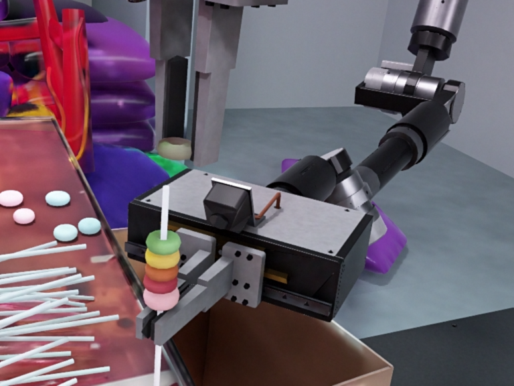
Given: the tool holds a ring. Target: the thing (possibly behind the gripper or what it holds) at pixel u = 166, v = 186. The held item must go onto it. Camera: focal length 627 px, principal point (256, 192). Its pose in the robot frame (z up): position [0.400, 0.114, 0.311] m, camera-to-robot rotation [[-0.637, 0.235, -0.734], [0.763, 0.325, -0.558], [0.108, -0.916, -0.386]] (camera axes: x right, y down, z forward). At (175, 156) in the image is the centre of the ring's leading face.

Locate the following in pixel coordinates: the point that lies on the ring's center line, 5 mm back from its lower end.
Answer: (176, 146)

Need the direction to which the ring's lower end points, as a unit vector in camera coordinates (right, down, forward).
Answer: [-0.11, 0.92, 0.38]

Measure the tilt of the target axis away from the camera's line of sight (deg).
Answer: 67

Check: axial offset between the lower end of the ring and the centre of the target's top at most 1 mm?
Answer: no

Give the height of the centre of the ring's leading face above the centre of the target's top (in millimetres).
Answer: 17.3

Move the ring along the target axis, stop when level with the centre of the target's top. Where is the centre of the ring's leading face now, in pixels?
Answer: (173, 189)

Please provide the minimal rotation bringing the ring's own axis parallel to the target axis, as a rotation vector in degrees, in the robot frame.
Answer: [0, 0, 0]

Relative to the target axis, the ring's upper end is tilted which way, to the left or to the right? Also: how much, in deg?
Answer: 0 deg

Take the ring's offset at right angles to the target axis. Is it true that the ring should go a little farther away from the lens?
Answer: Yes

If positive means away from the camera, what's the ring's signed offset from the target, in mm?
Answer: -2.9 mm

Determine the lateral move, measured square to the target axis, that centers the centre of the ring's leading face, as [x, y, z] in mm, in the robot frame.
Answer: [0.6, -4.6, 0.0]

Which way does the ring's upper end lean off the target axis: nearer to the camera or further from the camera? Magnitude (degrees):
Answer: 0 deg

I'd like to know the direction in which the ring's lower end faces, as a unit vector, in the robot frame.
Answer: [0.01, 0.00, -1.00]
